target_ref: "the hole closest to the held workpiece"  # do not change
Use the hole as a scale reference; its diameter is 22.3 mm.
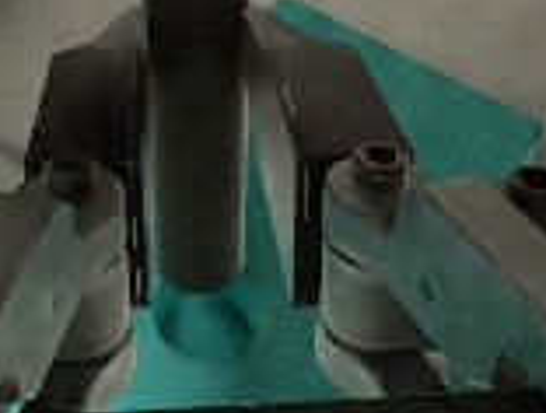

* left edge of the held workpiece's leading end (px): [153, 258]

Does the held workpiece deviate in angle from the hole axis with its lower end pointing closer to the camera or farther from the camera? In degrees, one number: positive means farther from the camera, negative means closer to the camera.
-12.9

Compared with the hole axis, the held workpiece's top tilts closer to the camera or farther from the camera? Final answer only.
farther
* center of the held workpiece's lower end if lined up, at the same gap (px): [203, 278]

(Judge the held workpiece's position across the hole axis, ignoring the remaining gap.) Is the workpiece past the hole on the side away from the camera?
Yes
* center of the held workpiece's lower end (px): [198, 258]
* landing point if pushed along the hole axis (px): [199, 289]
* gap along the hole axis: 12.5 mm
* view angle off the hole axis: 27.1 degrees
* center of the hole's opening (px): [204, 308]
